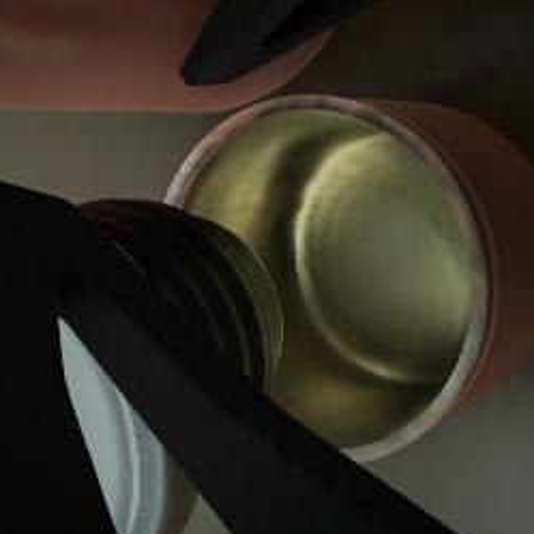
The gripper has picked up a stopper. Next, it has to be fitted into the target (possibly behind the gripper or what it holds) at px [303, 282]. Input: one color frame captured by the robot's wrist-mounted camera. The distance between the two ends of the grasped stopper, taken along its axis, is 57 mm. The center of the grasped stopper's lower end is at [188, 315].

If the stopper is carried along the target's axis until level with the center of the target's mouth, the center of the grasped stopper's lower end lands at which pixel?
[280, 292]

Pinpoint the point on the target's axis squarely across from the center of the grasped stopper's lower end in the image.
[213, 305]

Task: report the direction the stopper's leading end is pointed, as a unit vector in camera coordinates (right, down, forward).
[0.49, -0.20, 0.85]

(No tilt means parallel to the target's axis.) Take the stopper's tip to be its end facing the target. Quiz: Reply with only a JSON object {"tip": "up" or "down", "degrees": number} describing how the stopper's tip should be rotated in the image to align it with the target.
{"tip": "down", "degrees": 7}

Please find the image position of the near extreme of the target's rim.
[464, 242]

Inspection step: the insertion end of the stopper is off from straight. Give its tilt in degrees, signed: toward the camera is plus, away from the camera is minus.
-4°

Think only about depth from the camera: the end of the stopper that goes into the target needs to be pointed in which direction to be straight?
Toward the camera

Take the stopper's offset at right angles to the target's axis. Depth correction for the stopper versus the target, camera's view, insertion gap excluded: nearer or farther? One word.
nearer

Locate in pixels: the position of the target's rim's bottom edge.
[347, 451]

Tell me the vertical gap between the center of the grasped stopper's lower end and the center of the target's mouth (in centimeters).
2.9

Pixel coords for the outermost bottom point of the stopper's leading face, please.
[219, 414]
